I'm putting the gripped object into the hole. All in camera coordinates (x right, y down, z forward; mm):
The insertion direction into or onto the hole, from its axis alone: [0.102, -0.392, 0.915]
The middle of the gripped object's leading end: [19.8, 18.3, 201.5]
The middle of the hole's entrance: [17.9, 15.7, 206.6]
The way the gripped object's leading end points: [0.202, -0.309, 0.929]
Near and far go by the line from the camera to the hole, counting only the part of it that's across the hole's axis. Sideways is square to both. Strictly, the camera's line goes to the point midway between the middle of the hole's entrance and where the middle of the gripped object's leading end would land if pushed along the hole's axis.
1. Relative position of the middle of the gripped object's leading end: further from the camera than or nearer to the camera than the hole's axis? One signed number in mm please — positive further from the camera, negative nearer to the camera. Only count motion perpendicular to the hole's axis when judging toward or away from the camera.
+0.4
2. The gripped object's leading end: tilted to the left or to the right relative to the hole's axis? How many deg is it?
5.9° right
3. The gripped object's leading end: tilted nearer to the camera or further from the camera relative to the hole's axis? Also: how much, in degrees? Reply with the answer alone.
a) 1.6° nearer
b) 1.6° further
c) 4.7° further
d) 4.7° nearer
c
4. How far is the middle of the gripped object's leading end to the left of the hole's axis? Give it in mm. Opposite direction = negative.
-2.5
